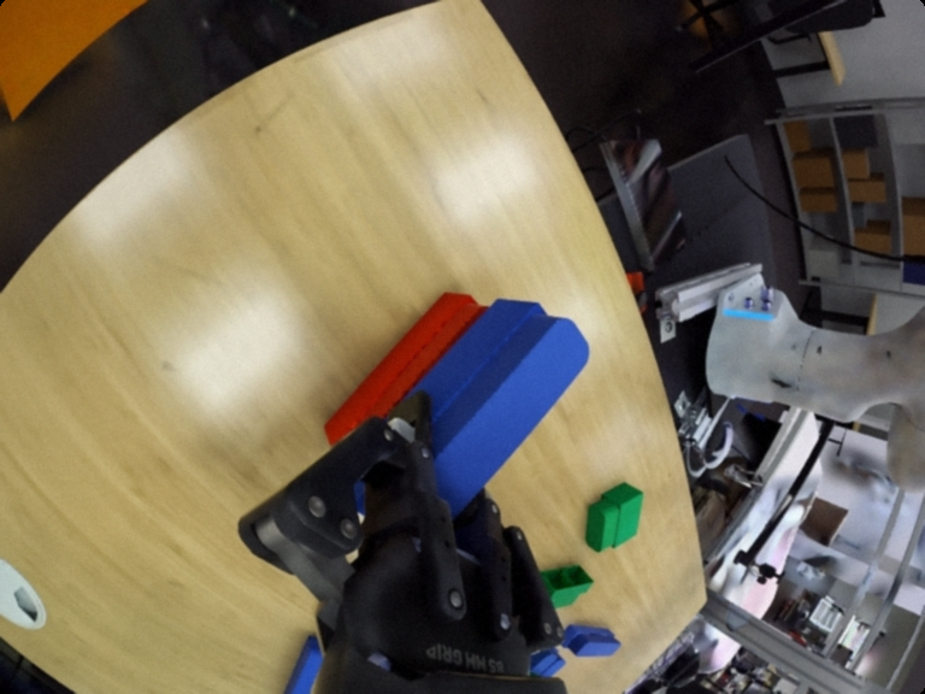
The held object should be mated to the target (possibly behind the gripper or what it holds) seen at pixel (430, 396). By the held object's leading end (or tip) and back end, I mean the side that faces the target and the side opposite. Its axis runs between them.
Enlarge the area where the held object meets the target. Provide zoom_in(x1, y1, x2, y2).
zoom_in(250, 230, 620, 600)
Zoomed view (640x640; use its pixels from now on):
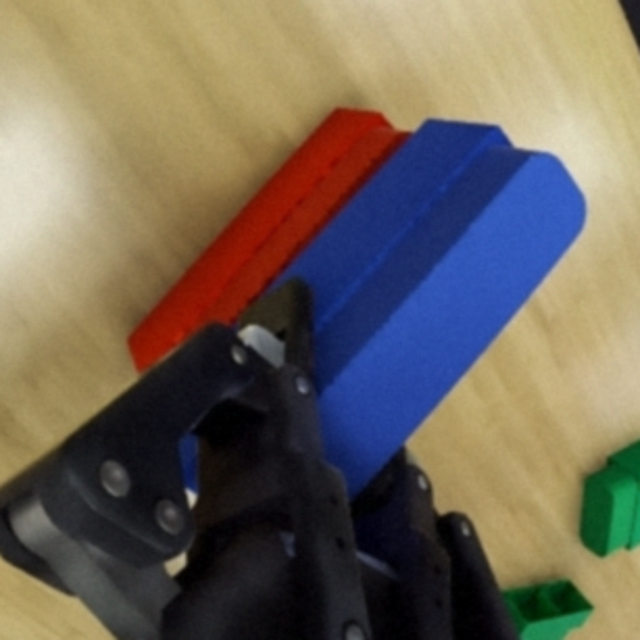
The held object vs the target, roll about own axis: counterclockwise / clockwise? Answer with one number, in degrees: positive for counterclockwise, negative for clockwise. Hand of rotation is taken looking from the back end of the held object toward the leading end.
-1
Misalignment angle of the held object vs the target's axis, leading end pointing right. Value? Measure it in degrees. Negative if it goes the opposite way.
1
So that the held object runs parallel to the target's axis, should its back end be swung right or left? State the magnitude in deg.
1 degree right
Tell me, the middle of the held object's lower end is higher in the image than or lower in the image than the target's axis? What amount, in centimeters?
0.05 cm higher
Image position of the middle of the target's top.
(311, 287)
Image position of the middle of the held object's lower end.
(324, 295)
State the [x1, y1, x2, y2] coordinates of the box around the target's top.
[153, 119, 456, 450]
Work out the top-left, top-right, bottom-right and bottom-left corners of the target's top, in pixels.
(407, 119), (456, 178), (219, 450), (153, 404)
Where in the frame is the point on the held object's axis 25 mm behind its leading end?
(357, 320)
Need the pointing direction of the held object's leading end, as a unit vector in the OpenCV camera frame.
[-0.42, -0.15, 0.89]
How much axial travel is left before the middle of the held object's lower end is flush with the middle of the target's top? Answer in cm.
1.09 cm
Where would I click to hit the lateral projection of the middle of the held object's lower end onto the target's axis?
(324, 297)
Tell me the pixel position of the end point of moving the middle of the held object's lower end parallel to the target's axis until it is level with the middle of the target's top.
(311, 286)
